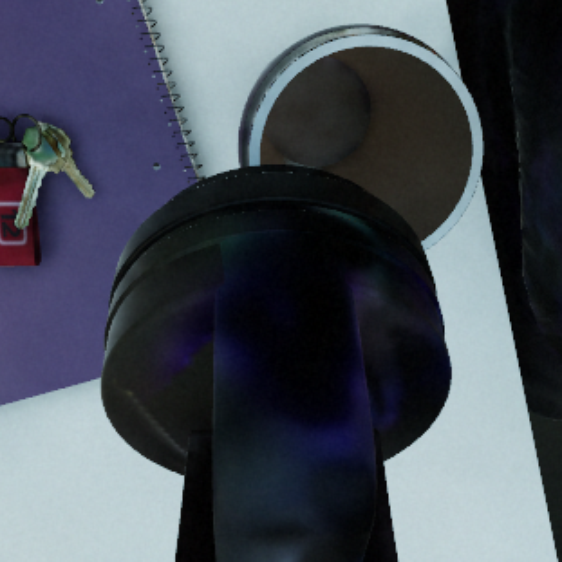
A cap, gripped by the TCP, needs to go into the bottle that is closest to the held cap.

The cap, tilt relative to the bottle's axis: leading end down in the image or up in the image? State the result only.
Up

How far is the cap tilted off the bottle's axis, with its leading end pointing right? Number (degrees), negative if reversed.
-0.9

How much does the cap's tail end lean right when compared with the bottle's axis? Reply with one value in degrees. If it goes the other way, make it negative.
0.9

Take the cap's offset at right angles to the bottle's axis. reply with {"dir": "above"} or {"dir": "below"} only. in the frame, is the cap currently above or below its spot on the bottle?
{"dir": "below"}

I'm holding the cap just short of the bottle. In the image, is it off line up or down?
down

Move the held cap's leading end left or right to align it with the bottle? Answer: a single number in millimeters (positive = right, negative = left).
31.5

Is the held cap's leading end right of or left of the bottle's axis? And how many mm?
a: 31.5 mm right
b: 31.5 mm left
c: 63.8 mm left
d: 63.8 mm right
b
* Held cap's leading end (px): (272, 275)
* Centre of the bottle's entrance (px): (366, 157)
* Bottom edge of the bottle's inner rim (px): (363, 260)
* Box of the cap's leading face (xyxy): [137, 164, 406, 359]
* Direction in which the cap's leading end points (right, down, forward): [-0.05, -0.63, 0.77]
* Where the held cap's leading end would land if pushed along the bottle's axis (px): (271, 228)
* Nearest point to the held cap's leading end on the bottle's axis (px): (397, 184)
